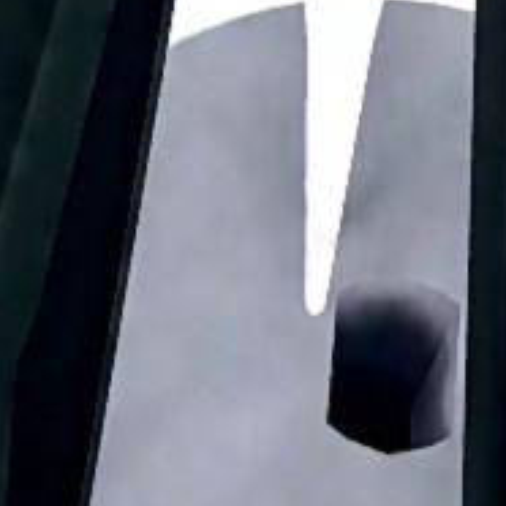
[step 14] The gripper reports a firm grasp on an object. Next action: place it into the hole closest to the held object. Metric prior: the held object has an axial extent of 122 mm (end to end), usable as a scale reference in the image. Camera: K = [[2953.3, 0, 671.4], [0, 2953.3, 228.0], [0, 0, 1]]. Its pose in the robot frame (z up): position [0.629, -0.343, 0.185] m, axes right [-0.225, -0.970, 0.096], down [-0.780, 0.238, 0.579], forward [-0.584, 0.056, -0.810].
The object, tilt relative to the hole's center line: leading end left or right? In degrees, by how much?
8 degrees right
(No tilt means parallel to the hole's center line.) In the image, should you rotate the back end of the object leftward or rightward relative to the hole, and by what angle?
Rightward, 8°
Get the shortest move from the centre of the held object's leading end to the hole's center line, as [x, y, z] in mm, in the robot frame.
[-4.2, -3.1, 3.9]
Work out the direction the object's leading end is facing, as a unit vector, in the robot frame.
[-0.88, 0.33, -0.34]
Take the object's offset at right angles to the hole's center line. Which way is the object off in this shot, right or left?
It's off to the left.
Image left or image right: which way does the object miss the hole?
Image left
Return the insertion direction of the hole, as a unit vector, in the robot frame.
[-0.76, 0.36, -0.54]
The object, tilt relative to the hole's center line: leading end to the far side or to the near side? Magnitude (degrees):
11 degrees to the near side
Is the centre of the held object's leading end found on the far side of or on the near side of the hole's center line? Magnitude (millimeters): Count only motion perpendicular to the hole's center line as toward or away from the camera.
3 mm to the far side
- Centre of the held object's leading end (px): (317, 268)
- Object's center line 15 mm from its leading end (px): (333, 100)
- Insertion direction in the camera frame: [-0.23, 0.36, 0.90]
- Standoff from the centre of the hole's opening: 1 mm
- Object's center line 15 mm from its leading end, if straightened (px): (353, 161)
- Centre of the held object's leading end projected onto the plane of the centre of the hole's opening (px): (315, 274)
